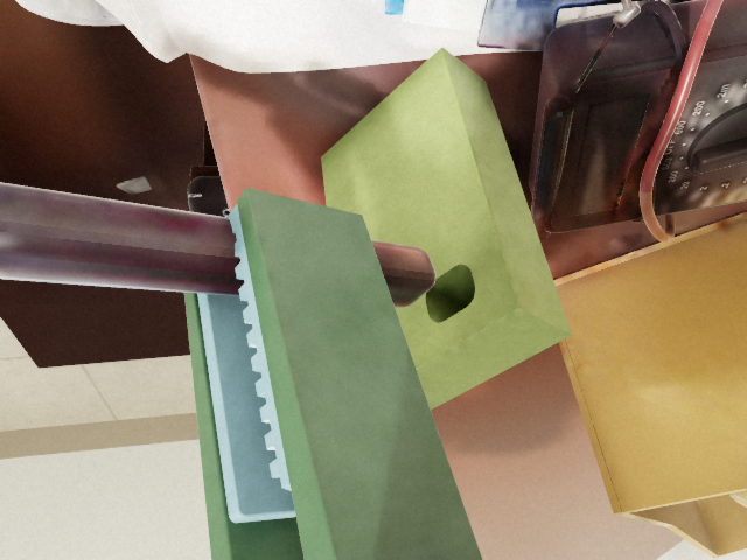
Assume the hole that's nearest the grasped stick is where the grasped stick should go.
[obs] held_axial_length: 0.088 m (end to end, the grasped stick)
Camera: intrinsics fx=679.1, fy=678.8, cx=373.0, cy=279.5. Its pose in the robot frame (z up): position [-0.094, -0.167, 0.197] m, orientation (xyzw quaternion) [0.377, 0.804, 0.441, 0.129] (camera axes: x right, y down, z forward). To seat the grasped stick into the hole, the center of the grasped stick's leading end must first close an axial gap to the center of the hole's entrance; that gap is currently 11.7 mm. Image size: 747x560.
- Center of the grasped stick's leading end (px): (419, 279)
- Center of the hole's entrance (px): (449, 293)
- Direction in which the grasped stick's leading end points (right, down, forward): [0.76, 0.08, 0.65]
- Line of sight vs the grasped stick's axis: 45.8 degrees
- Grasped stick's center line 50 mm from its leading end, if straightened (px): (219, 182)
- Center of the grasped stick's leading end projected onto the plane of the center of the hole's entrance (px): (455, 296)
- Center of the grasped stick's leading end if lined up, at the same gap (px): (414, 276)
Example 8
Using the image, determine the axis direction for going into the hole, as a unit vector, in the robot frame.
[0.00, 1.00, 0.00]
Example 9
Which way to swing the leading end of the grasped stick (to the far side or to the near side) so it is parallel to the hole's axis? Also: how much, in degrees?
Near side, 4.7 degrees
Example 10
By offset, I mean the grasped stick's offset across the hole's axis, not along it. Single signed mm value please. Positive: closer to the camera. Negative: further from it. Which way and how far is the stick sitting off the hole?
2.1
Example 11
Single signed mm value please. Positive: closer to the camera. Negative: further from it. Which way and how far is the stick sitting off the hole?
2.1
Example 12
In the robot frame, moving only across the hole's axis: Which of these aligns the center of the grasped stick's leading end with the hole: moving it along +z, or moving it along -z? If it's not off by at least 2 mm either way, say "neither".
neither
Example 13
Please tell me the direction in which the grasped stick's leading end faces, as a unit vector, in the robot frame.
[-0.13, 0.97, -0.22]
